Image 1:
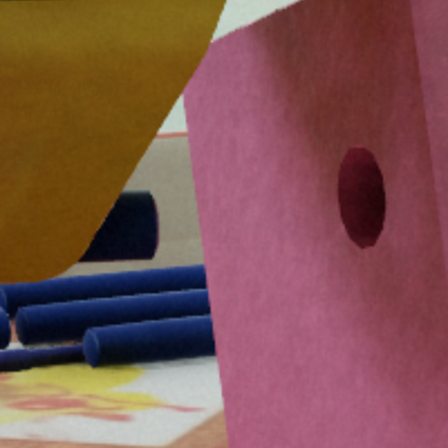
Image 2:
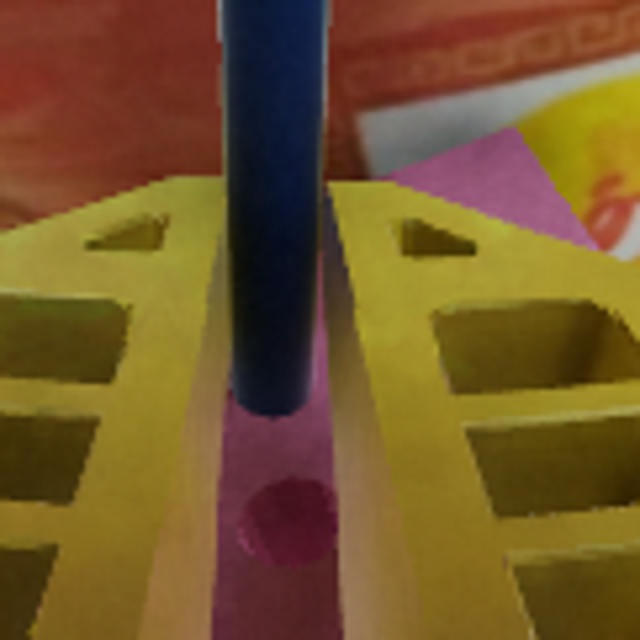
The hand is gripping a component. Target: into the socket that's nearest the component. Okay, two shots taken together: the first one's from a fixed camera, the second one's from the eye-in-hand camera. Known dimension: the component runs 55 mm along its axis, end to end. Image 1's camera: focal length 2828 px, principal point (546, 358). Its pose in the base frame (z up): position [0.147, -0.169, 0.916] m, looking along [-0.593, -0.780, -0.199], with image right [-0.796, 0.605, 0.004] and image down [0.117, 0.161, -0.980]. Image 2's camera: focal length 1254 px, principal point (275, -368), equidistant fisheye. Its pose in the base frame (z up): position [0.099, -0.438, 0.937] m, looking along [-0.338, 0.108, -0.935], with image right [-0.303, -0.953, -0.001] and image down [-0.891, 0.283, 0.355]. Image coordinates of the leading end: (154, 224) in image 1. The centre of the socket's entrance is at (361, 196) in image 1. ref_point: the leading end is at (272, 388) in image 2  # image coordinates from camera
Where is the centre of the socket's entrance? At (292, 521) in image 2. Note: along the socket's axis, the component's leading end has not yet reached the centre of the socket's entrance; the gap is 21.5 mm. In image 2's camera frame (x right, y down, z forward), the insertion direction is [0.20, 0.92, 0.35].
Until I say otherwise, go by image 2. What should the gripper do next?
Swing the component's tail end 11.2 degrees left and 4.0 degrees away from the camera, pivoting on its leading end. Move the component 3 mm left. Then guide it straight in.
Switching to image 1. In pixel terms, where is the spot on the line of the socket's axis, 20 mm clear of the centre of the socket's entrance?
(178, 211)
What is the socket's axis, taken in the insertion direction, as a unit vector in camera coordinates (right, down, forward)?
[0.85, -0.10, 0.51]
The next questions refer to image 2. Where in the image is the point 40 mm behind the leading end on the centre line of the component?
(273, 33)
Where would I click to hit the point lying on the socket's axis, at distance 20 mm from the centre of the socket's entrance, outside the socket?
(245, 415)
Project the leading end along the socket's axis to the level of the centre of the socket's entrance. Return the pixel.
(318, 506)
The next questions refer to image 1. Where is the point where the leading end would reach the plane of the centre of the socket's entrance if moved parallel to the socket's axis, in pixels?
(349, 208)
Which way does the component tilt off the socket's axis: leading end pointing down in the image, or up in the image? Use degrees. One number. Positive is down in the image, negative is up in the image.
2.3
